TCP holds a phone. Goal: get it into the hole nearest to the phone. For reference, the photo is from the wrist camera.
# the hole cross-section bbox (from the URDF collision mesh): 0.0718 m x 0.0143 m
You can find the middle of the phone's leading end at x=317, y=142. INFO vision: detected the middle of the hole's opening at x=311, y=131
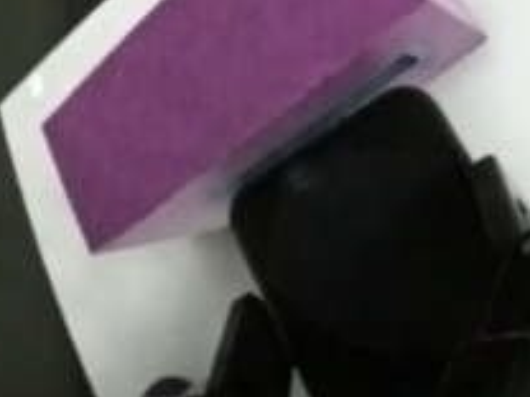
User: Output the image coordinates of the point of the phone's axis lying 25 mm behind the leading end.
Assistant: x=358, y=221

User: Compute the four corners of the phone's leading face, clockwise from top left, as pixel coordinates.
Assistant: x=229, y=192, x=398, y=80, x=409, y=88, x=247, y=194

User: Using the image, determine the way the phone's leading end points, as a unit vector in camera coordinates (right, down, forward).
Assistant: [-0.42, -0.79, 0.44]

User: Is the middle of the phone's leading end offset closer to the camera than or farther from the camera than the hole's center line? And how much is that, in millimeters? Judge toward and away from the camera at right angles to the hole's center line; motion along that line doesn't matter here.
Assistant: Unclear from this view: somewhere between 9 mm closer and 4 mm farther. A closer look or another angle would help.

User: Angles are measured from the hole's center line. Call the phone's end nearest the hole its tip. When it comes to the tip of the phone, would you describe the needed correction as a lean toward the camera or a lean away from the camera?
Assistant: Toward

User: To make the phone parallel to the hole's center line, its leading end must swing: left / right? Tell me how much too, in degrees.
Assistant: 2.3 degrees left

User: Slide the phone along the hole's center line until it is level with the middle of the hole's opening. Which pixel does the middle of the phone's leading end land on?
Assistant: x=310, y=130

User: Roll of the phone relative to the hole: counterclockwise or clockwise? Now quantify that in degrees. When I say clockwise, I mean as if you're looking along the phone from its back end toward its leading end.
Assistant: 7.4 degrees clockwise

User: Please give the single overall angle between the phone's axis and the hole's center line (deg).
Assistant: 6.9
